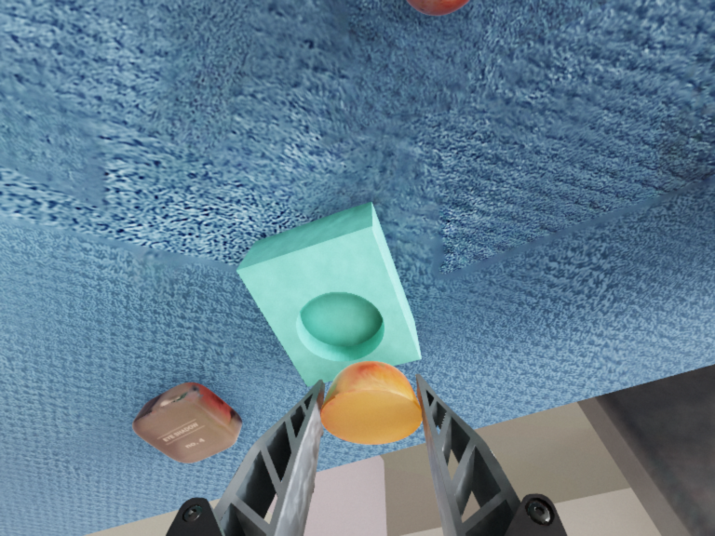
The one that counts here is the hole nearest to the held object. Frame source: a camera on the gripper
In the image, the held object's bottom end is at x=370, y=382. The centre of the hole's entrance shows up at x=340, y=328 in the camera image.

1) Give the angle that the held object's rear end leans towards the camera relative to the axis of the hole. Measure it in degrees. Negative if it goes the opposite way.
-7
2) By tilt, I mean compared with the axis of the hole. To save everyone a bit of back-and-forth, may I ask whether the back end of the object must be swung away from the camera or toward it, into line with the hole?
Toward
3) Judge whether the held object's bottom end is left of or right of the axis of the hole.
right
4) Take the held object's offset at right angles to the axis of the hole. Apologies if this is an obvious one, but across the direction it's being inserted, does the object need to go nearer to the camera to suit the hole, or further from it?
nearer
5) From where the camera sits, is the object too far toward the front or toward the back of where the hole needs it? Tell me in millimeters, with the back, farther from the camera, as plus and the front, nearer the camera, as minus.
+17 mm
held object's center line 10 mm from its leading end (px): x=370, y=404
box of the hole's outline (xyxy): [296, 292, 384, 361]
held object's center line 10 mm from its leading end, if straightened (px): x=370, y=402
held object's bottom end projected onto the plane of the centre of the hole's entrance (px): x=370, y=359
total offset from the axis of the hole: 22 mm
